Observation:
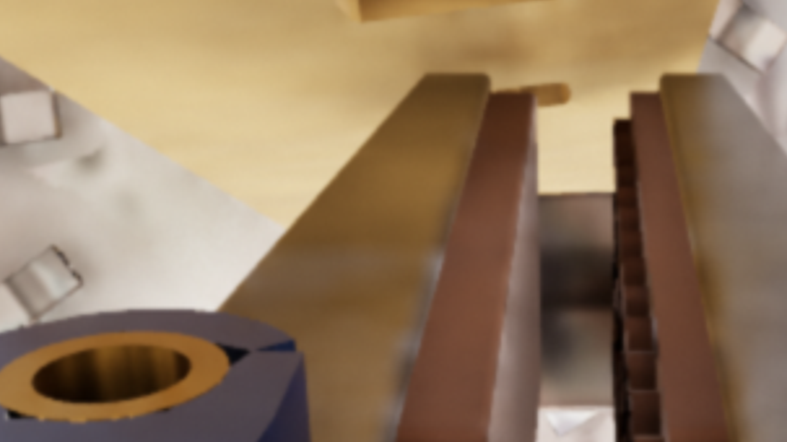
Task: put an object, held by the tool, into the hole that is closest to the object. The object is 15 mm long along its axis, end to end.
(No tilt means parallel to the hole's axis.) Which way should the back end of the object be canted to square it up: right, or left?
It should be canted right.
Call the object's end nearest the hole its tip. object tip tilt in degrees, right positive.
6
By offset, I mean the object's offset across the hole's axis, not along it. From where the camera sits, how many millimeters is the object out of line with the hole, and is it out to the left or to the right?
5.1 mm, to the right
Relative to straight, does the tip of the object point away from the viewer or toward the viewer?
away
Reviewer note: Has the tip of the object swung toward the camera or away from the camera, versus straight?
The tip has swung 4° away from the camera.
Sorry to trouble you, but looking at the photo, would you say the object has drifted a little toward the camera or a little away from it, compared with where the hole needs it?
toward
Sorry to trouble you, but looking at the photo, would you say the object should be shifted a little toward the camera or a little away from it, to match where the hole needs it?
away
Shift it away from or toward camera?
Away
